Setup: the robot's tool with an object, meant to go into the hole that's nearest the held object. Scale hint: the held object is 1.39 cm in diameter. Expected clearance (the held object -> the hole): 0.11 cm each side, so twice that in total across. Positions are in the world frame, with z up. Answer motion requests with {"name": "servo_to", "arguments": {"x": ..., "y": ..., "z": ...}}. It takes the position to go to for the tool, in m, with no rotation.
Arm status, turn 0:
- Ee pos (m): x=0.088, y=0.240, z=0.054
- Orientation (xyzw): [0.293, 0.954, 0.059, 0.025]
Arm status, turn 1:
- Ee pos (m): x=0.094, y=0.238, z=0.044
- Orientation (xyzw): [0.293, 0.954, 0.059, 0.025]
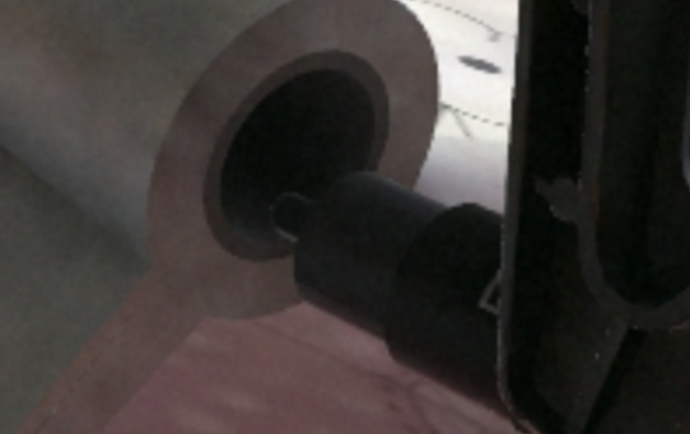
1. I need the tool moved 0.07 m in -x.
{"name": "servo_to", "arguments": {"x": 0.024, "y": 0.238, "z": 0.044}}
